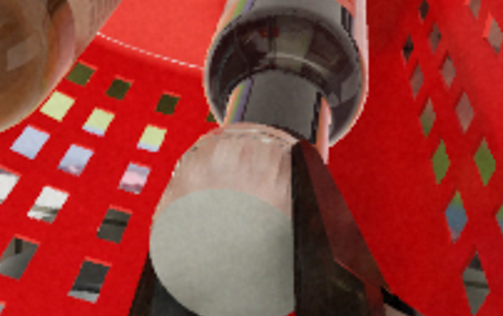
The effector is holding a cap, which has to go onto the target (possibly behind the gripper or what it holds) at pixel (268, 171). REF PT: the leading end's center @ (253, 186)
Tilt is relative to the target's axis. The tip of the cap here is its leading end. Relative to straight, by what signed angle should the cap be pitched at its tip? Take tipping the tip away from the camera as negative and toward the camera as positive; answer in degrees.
+4.1°
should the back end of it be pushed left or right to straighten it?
right
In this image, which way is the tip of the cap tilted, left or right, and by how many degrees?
Right, 4.1 degrees
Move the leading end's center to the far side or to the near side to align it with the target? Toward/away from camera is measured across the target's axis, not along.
near side
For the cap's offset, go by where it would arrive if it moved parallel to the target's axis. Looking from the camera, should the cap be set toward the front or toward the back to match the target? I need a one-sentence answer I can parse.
It should be set toward the front.
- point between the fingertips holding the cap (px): (238, 177)
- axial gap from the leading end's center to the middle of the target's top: 3 mm
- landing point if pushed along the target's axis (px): (255, 178)
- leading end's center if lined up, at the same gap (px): (267, 180)
